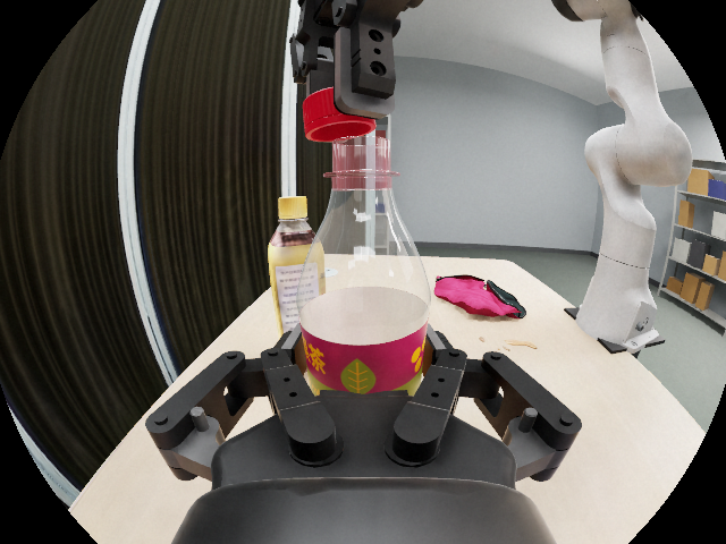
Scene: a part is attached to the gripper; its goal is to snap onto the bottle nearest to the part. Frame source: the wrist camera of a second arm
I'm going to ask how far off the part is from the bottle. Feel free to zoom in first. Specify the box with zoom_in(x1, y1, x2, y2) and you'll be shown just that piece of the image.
zoom_in(270, 40, 440, 210)
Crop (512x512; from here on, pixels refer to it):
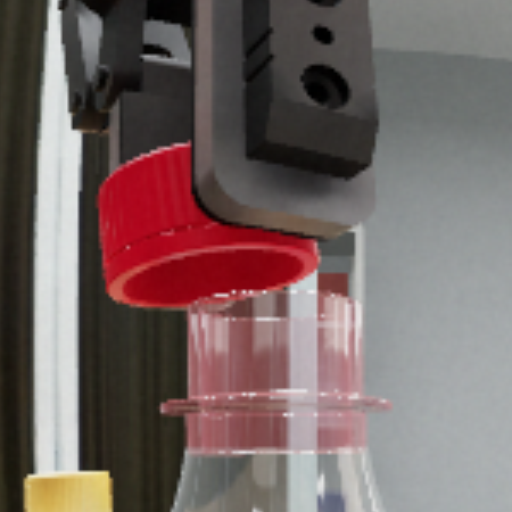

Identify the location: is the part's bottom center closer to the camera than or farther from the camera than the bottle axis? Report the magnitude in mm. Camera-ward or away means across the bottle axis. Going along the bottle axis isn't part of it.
Hard to tell from this view: somewhere between 6.0 mm closer and 6.0 mm farther. A closer look or another angle would help.

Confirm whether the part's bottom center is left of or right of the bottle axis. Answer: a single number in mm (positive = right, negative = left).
-8.6

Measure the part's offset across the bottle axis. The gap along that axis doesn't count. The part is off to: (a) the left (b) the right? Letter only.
a

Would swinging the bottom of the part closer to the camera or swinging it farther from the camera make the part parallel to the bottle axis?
Farther

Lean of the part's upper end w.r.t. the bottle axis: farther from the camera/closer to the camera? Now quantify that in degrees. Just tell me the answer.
Farther, 3 degrees

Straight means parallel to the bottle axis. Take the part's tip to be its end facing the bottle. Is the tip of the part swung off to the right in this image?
Yes.

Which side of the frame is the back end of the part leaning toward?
Left

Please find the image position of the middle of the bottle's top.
(274, 304)

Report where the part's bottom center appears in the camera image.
(213, 278)

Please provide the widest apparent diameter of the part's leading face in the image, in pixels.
215 px

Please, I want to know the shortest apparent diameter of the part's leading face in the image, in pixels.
57 px

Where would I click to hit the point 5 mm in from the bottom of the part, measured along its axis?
(208, 245)

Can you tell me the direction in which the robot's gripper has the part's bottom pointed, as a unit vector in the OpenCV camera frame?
[0.13, 0.96, 0.26]

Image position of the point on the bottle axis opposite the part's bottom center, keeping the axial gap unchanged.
(274, 283)

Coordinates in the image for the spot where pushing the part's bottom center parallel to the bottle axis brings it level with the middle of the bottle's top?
(213, 300)

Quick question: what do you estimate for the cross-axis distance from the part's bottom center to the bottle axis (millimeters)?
9.4 mm
